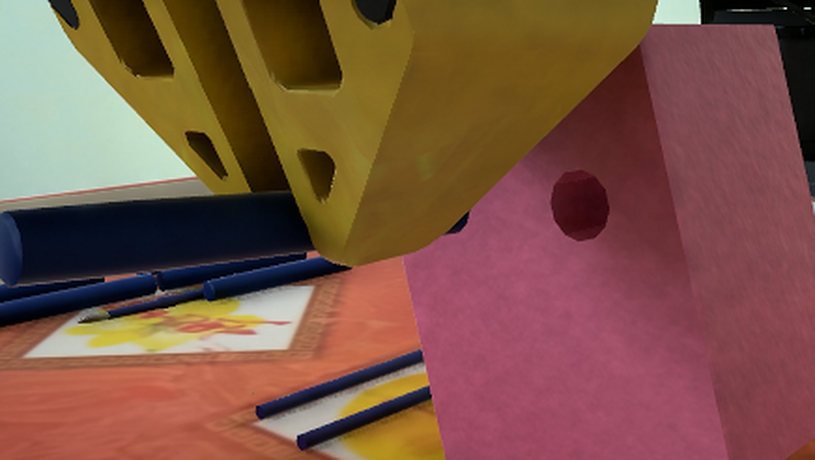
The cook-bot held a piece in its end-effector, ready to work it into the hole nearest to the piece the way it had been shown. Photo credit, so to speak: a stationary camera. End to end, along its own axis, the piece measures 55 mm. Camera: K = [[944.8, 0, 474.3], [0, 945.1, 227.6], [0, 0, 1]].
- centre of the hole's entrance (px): (579, 205)
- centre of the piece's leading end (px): (452, 207)
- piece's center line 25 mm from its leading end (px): (291, 222)
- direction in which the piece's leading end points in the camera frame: [0.68, -0.08, 0.73]
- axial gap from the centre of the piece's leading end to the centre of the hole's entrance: 24.2 mm
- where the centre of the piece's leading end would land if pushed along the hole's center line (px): (568, 185)
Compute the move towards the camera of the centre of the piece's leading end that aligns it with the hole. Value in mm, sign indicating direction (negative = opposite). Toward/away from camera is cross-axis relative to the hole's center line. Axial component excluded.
1.1
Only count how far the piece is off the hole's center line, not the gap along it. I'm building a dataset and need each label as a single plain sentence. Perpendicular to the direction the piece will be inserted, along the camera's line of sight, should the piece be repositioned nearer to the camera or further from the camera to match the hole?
It should be repositioned nearer to the camera.
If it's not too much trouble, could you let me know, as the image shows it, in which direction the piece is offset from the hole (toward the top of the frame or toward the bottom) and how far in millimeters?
Toward the top of the frame, 3.2 mm
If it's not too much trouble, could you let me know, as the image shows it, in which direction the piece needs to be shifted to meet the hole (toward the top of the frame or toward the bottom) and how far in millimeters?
Toward the bottom of the frame, 3.2 mm
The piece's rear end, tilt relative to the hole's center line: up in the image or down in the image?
up
